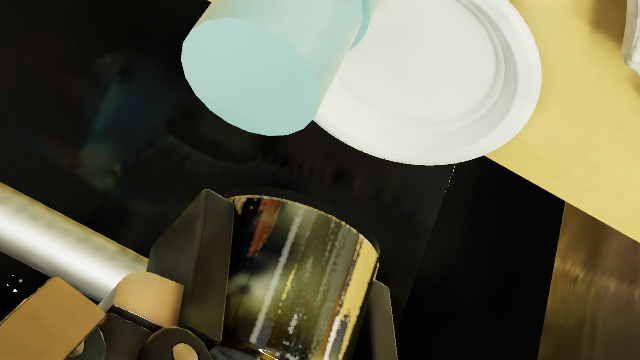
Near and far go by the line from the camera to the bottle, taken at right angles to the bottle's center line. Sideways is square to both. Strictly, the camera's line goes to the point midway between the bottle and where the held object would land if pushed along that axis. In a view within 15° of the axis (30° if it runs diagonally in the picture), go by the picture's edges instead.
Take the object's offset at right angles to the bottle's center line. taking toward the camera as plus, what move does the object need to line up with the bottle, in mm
+15.1 mm

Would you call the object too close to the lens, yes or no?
No

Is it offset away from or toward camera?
Away

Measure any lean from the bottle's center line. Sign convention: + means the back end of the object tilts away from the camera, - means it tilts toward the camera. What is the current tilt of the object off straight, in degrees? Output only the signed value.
+9.4

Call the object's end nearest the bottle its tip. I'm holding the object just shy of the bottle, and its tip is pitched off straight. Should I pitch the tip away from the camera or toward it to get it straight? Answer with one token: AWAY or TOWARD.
AWAY

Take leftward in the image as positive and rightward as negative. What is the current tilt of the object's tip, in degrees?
5.2°

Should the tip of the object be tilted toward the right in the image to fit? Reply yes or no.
yes

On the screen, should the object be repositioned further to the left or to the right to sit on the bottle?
It should be repositioned further to the left.

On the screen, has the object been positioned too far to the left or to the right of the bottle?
It has been positioned too far to the right.
